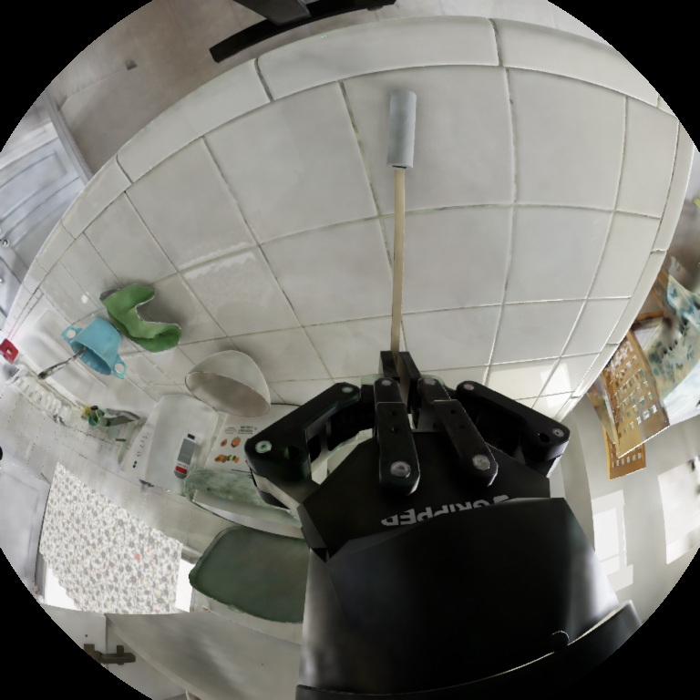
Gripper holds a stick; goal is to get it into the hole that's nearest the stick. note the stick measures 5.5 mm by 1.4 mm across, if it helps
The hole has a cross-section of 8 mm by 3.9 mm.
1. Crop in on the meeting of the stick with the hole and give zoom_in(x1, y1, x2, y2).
zoom_in(340, 140, 440, 240)
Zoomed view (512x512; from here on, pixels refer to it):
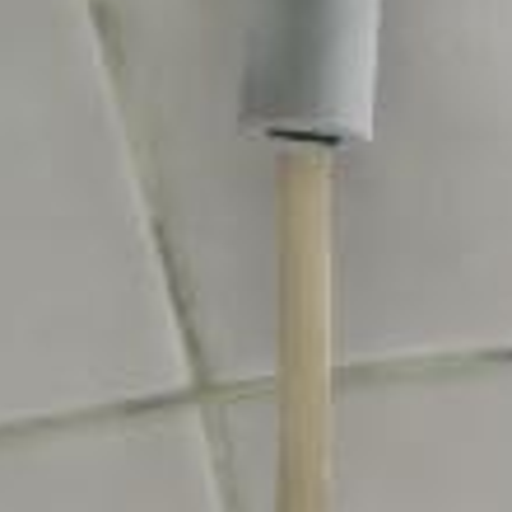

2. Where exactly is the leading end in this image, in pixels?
(302, 154)

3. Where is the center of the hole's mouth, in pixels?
(303, 136)

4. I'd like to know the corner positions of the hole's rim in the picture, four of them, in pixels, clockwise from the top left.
(269, 128), (341, 136), (336, 145), (266, 136)

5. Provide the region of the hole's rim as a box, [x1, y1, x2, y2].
[266, 128, 341, 145]

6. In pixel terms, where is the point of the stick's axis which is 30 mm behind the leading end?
(302, 413)

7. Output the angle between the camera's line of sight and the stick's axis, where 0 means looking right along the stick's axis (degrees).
73.4°

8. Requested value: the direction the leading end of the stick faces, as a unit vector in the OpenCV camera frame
[0.00, -0.94, -0.35]

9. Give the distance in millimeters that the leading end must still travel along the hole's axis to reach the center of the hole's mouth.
3.1 mm

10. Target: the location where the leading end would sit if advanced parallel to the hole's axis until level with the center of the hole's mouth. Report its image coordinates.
(304, 128)

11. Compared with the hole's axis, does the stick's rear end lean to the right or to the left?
right

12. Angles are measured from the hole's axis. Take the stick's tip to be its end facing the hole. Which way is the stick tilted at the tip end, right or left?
Left

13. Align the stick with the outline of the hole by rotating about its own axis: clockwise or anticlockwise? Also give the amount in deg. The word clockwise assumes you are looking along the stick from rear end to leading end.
Hard to tell from this view: somewhere between 20.0° clockwise and 23.0° anticlockwise. I'd look again from closer, or from another side.

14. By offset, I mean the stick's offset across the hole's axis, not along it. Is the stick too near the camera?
Yes
